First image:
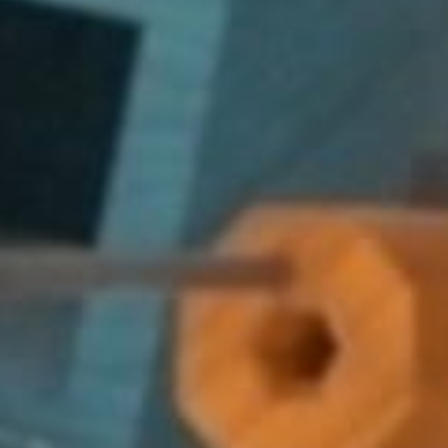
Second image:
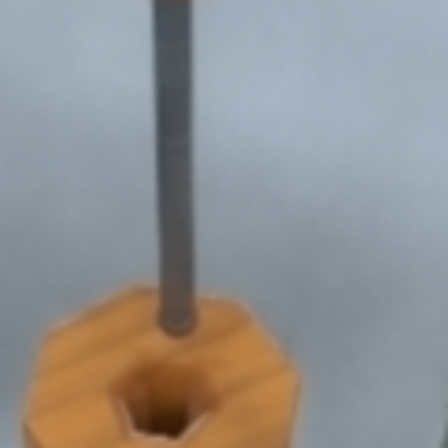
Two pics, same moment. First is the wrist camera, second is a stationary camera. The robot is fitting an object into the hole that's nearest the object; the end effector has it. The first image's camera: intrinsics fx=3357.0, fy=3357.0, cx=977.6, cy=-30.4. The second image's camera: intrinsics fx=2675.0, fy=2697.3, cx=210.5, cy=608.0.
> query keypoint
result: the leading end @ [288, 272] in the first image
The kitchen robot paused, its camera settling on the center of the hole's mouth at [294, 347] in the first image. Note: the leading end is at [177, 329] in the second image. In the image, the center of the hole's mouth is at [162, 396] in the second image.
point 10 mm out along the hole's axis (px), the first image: [221, 349]
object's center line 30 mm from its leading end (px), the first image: [42, 274]
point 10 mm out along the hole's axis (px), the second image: [164, 325]
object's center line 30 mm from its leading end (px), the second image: [174, 93]
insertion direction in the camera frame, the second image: [-0.03, 0.49, 0.87]
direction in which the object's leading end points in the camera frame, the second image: [0.00, 0.48, 0.88]
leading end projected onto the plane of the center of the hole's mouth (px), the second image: [177, 338]
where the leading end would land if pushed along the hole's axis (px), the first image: [297, 272]
